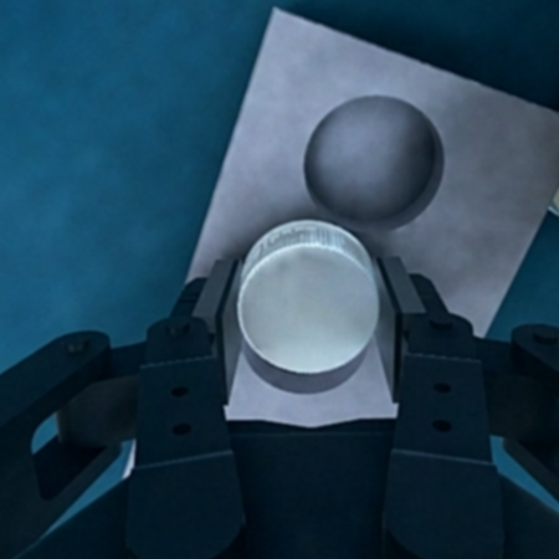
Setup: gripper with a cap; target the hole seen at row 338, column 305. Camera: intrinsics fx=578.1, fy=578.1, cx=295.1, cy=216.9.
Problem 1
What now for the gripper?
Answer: Shift the cap 1.3 mm to the left and 19.5 mm away from the viewer. Then guide it straight in.
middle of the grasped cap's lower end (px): (308, 283)
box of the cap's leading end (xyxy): [241, 220, 374, 343]
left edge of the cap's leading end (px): (241, 285)
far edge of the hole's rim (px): (307, 394)
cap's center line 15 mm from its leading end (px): (308, 307)
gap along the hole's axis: 4.9 mm
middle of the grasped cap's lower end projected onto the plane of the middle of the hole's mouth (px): (307, 277)
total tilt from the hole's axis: 1 deg
